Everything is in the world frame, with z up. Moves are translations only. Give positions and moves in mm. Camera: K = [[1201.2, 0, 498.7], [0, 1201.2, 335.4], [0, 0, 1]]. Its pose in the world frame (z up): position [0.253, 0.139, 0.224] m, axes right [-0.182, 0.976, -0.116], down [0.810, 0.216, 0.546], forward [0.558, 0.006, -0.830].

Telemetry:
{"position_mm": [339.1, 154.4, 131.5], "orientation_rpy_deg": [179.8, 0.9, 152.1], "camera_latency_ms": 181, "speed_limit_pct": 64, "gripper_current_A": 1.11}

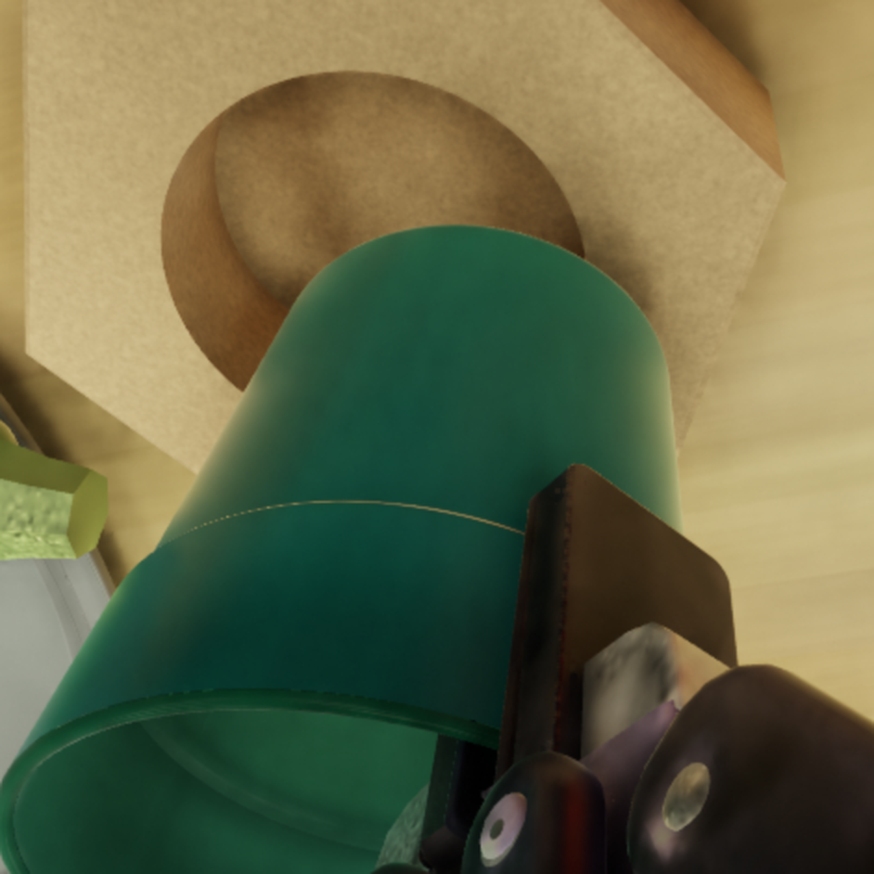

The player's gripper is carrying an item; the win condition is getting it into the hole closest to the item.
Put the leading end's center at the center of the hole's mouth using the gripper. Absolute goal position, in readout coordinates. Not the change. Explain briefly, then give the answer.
Now at [339.1, 154.4, 131.5]
Move by [-9.4, -18.5, -5.2]
x: 339.1 - 9.4 = 329.7
y: 154.4 - 18.5 = 135.9
z: 131.5 - 5.2 = 126.3
=> [329.7, 135.9, 126.3]
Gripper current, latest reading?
1.11 A
